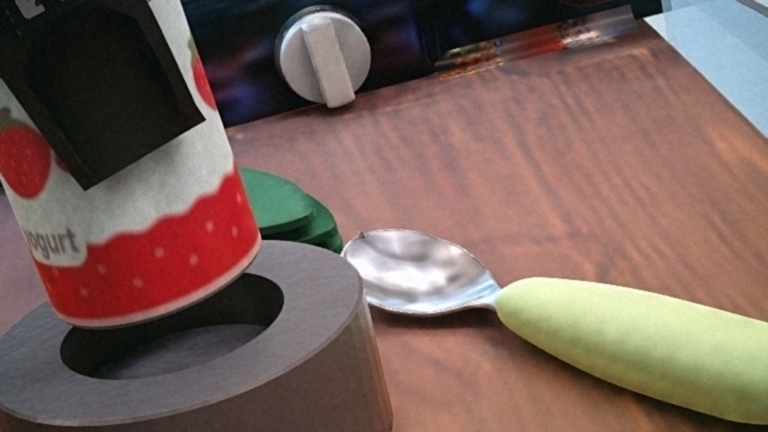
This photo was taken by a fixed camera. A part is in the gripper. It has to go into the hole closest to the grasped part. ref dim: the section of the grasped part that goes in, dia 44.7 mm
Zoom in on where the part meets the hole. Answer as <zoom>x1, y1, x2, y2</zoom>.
<zoom>0, 62, 370, 432</zoom>
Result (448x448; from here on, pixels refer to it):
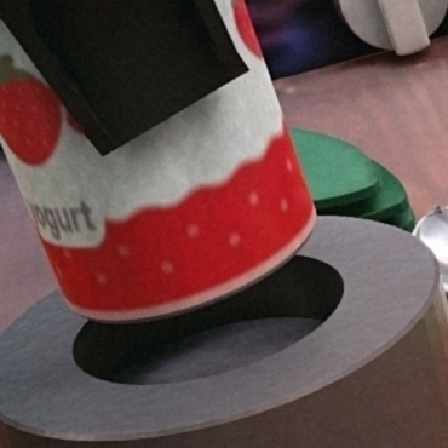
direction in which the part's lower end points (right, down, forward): [0.28, 0.88, 0.38]
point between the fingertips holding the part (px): [135, 74]
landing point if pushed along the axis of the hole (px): [208, 314]
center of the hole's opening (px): [208, 315]
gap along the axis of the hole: 0.0110 m
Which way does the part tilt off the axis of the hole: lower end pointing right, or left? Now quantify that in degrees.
right, 5°
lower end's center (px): [192, 257]
